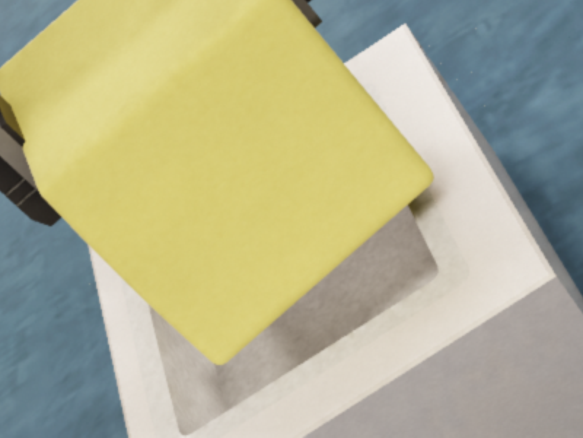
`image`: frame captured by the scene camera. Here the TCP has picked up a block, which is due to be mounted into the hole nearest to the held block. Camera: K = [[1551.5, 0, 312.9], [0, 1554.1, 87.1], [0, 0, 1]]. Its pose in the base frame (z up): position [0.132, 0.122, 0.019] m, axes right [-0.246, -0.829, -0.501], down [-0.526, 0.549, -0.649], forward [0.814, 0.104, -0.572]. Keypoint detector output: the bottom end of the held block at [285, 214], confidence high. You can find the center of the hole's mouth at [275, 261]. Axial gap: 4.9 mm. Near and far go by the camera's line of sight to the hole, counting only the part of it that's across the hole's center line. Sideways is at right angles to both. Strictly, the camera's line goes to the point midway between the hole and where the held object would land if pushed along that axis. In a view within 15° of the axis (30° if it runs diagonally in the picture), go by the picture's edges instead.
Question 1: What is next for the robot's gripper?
Swing the block's tail end 2 degrees right and 5 degrees towards the camera, pivoting on its leading end. Roll it 10 degrees clockwise, as seen from its tail end. Move the block 9.9 mm left and 6.0 mm towards the camera. Then push it straight in.

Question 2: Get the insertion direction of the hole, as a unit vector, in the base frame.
[0.00, 0.00, -1.00]

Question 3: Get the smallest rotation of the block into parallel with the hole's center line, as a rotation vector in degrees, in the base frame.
[4, -5, 0]

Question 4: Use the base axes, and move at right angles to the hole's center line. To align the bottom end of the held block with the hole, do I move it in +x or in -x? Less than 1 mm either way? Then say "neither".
-x

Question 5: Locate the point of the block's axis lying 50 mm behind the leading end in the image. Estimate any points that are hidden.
[166, 89]

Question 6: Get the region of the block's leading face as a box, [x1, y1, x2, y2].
[151, 76, 440, 374]

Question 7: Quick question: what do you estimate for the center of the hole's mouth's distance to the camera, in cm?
40.5 cm

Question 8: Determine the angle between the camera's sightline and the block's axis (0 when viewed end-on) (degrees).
57 degrees

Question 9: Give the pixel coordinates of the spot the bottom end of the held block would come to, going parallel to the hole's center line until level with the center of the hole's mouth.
[294, 225]
